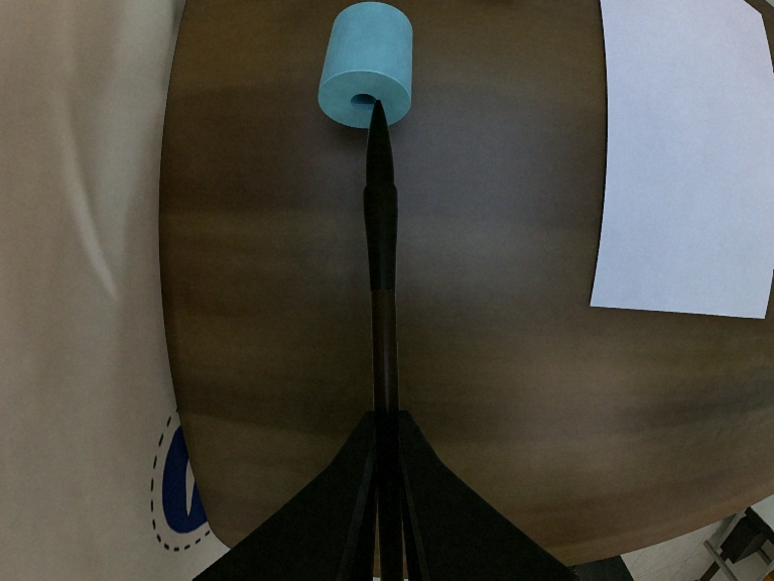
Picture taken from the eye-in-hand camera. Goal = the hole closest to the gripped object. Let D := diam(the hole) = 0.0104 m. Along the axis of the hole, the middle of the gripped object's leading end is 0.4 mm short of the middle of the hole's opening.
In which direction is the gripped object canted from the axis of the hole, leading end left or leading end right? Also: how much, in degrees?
Left, 5 deg

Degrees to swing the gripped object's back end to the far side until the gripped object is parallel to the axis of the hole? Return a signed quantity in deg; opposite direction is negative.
-1

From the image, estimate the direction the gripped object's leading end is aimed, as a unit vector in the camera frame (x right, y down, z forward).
[-0.03, -0.99, 0.17]

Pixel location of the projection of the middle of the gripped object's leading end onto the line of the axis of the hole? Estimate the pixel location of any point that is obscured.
(363, 103)

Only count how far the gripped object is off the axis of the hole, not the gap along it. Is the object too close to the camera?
Yes.

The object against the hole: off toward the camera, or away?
toward the camera

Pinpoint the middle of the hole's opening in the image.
(363, 102)

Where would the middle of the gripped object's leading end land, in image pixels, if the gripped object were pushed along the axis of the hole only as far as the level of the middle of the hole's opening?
(378, 99)

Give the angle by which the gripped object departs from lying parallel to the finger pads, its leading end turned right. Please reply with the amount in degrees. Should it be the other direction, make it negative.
0

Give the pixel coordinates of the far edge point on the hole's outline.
(363, 110)

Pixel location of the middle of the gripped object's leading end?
(378, 100)

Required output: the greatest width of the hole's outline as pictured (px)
27 px

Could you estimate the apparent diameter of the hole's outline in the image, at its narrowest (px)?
17 px
